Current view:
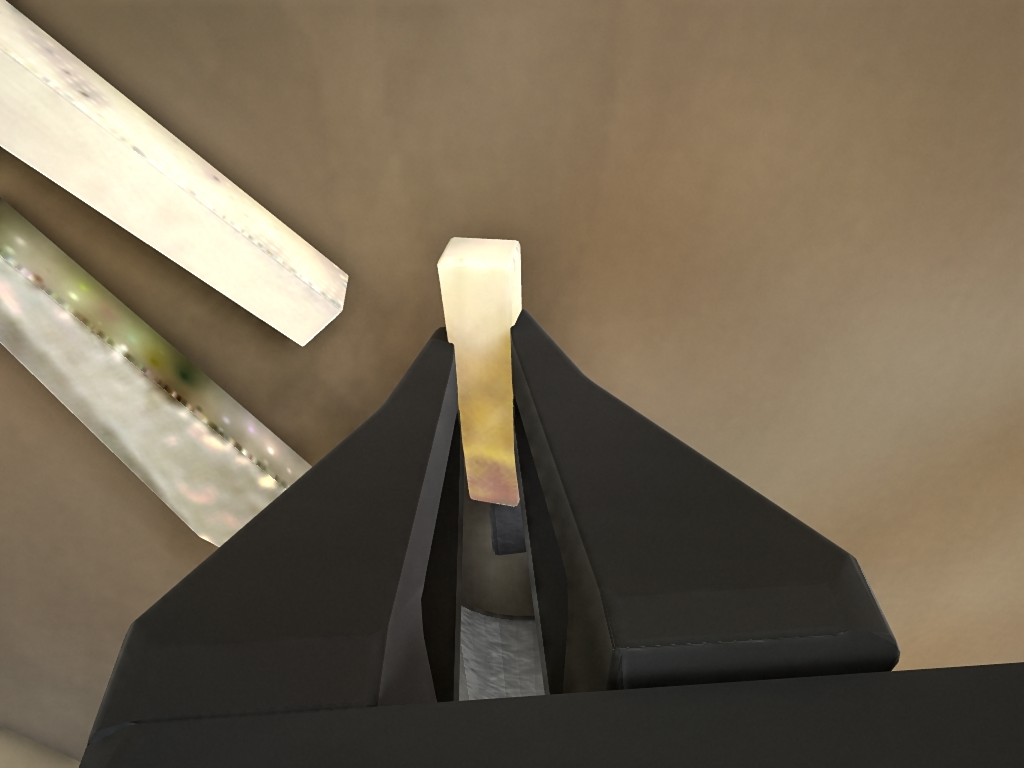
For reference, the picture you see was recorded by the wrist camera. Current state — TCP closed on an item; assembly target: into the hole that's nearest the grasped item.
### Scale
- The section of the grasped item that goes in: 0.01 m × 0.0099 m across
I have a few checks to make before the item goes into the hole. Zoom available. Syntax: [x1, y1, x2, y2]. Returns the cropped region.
[370, 300, 650, 580]
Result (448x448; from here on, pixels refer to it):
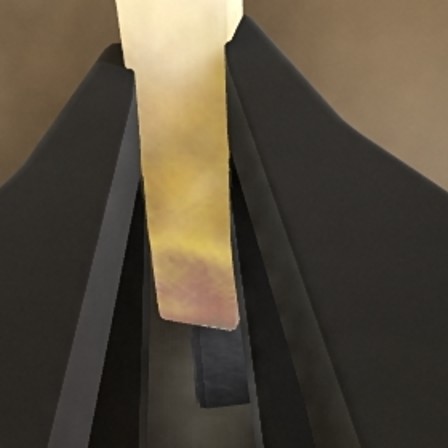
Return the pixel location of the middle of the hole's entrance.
[250, 359]
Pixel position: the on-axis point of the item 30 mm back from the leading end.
[190, 76]
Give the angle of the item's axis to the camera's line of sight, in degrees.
48°
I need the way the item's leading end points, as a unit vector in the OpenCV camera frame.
[0.04, 0.84, 0.55]
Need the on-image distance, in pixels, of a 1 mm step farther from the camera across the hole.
6.3
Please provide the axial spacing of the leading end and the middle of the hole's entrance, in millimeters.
6.7 mm
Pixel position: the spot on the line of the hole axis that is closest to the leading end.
[248, 317]
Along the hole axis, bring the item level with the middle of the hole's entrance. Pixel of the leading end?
[209, 344]
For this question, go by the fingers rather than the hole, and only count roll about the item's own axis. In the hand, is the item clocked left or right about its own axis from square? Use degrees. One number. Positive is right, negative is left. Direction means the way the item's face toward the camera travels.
-11
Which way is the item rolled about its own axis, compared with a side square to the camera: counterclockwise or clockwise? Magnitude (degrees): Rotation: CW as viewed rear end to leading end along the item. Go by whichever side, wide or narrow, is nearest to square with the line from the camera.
clockwise, 12°
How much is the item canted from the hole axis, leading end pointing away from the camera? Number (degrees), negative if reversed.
-1
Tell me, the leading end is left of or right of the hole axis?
left
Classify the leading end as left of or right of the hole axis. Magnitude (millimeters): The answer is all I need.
left, 4.7 mm
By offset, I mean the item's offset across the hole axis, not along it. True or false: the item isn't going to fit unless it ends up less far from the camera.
True
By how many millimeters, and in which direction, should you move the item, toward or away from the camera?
2.9 mm toward the camera
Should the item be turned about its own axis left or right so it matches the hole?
right
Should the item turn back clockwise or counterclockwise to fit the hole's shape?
counterclockwise
